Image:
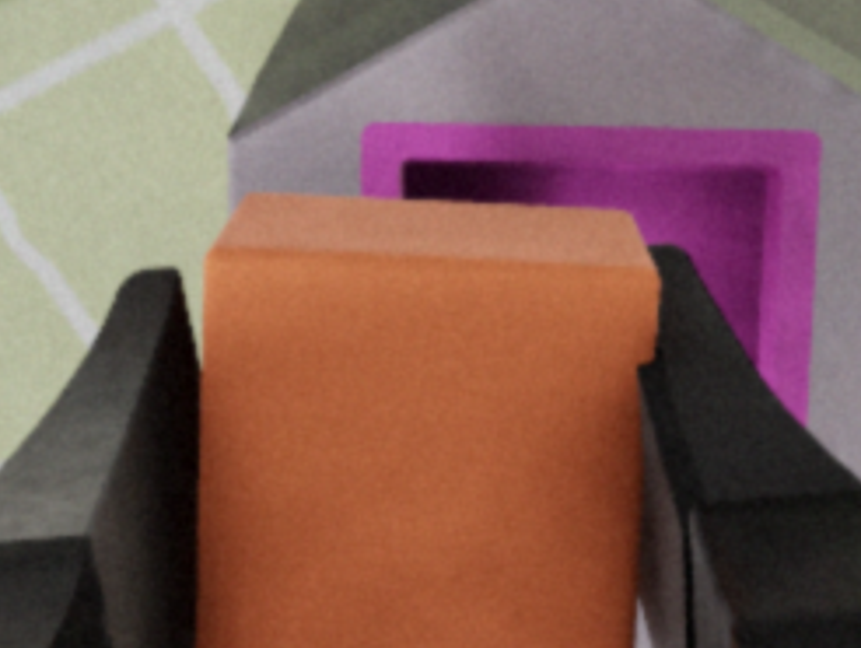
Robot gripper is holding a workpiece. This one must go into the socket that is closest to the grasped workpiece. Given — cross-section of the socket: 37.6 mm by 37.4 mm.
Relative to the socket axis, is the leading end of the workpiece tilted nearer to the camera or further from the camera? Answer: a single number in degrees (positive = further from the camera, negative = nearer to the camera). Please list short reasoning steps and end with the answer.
Leading end at x=431, y=390
30 mm back along its center line: x=427, y=466
If it were straight, that would be at x=423, y=504
The difference has a component of 36.5 px nearer to the camera
At about 11.77 px/mm, that's 36.5 / 11.77 = 3.1 mm
Its back end leans asin(3.1 / 30) = 6° that way, so its leading end points further from the camera
So: 6
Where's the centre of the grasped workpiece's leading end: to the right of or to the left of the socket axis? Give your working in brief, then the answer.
Leading end at x=431, y=390, socket at x=587, y=348
Gap along the axis ≈ 19.4 mm
Pushed straight in, it lands at x=435, y=331
Its miss has a component of 150.7 px to the left
Scale that way ≈ 10.1 px/mm
Offset = 150.7 / 10.1 = 14.9 mm
So: left
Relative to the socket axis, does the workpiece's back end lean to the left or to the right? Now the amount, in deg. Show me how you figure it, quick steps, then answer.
Leading end at x=431, y=390
30 mm back along its center line: x=427, y=466
If it were straight, that would be at x=423, y=504
The difference has a component of 5.5 px to the right
At about 12.5 px/mm, that's 5.5 / 12.5 = 0.4 mm
Its back end leans asin(0.4 / 30) = 1° that way, so its leading end points to the left
So: right, 1°
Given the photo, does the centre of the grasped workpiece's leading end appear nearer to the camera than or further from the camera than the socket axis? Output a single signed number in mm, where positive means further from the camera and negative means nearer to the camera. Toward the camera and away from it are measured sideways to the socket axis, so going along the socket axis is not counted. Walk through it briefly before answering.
Leading end at x=431, y=390, socket at x=587, y=348
Gap along the axis ≈ 19.4 mm
Pushed straight in, it lands at x=435, y=331
Its miss has a component of 20.9 px nearer to the camera
Scale that way ≈ 9.7 px/mm
Offset = 20.9 / 9.7 = 2.2 mm
So: -2.2
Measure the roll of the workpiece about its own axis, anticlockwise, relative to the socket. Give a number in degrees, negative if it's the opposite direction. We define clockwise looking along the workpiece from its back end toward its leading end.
-2
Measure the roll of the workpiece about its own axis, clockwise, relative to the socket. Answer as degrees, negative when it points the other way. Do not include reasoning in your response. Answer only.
2
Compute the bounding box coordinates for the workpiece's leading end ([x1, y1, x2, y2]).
[233, 189, 635, 583]
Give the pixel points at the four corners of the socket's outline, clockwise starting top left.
x=398, y=158, x=785, y=166, x=765, y=527, x=396, y=522
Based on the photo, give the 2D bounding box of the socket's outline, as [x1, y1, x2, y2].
[396, 158, 785, 527]
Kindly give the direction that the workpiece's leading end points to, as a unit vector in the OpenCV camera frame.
[-0.04, -0.23, 0.97]
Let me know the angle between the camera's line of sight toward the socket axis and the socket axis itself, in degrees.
17°
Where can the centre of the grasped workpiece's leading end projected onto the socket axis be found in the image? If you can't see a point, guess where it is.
x=594, y=408
